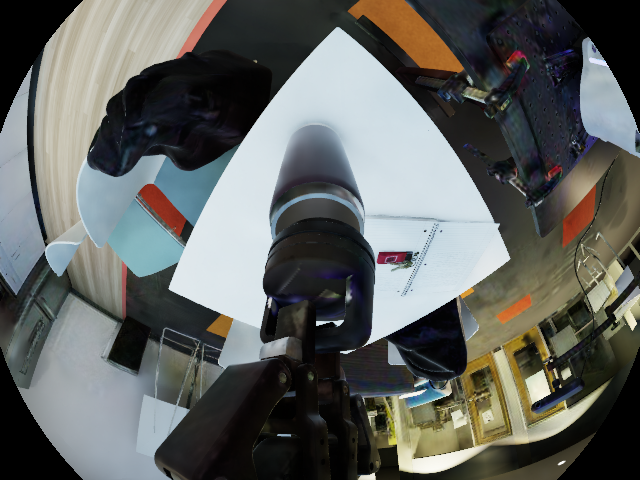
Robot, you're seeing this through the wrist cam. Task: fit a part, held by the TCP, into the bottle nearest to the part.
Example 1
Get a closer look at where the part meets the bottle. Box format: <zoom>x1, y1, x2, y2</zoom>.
<zoom>230, 170, 410, 350</zoom>
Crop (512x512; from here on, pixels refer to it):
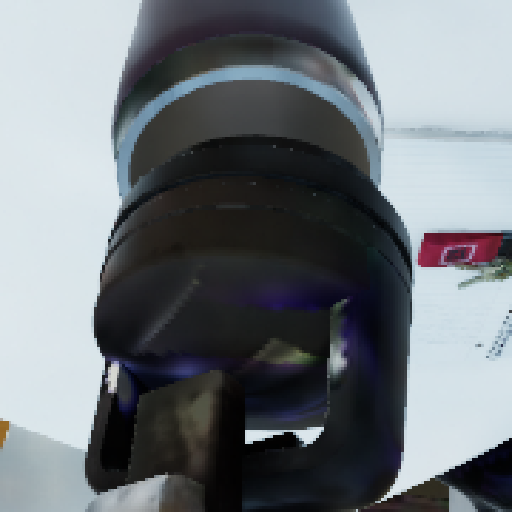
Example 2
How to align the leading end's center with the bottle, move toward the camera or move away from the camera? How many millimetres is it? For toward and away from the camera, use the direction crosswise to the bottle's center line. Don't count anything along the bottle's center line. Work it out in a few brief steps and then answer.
Leading end at x=264, y=238, bottle at x=249, y=182
Gap along the axis ≈ 22.6 mm
Pushed straight in, it lands at x=261, y=183
Its miss has a component of 1.7 px away from the camera
Scale that way ≈ 2.63 px/mm
Offset = 1.7 / 2.63 = 0.6 mm
=> Toward, 0.6 mm
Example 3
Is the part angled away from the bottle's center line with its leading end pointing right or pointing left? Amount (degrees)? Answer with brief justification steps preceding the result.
Leading end at x=264, y=238
30 mm back along its center line: x=251, y=331
If it were straight, that would be at x=269, y=329
The difference has a component of 18.2 px left
At about 4.28 px/mm, that's 18.2 / 4.28 = 4.3 mm
Its tail end leans asin(4.3 / 30) = 8° that way, so its leading end points right
=> Right, 8°
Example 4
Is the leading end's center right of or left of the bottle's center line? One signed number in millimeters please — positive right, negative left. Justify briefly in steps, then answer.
Leading end at x=264, y=238, bottle at x=249, y=182
Gap along the axis ≈ 22.6 mm
Pushed straight in, it lands at x=261, y=183
Its miss has a component of 11.7 px right
Scale that way ≈ 3.46 px/mm
Offset = 11.7 / 3.46 = 3.4 mm
=> +3.4
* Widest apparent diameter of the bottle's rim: 241 px
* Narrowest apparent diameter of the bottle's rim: 185 px
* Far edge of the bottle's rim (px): x=253, y=264
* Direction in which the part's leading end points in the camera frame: [0.11, -0.69, 0.72]
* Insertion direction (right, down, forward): [-0.03, -0.67, 0.75]
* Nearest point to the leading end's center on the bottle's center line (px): x=251, y=237
